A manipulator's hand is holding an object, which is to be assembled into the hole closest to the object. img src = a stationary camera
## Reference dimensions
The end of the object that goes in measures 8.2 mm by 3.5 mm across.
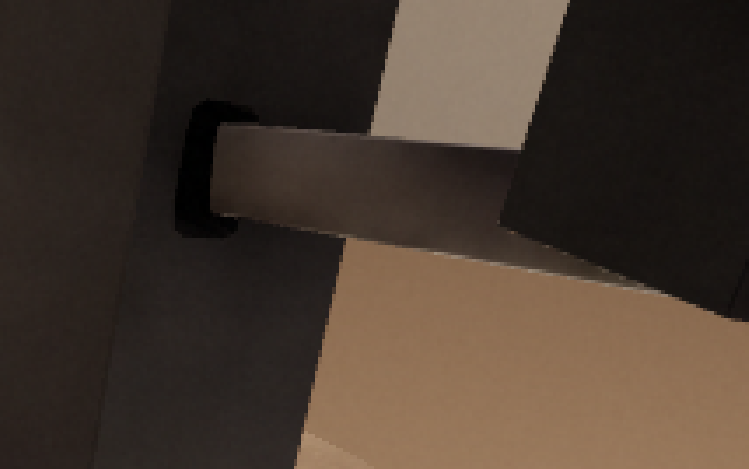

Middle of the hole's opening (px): (216, 171)
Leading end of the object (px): (223, 169)
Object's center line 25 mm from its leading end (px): (441, 199)
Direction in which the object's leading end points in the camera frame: [-0.75, -0.23, 0.62]
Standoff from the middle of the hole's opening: 4.7 mm
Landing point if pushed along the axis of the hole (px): (193, 156)

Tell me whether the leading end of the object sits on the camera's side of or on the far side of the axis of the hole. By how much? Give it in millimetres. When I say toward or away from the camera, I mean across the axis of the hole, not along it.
Camera's side, 3.0 mm

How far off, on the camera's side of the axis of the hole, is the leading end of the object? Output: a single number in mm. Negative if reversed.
3.0

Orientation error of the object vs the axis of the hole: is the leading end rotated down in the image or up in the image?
Down

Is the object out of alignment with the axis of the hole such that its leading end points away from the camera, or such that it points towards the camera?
Towards
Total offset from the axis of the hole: 3.1 mm
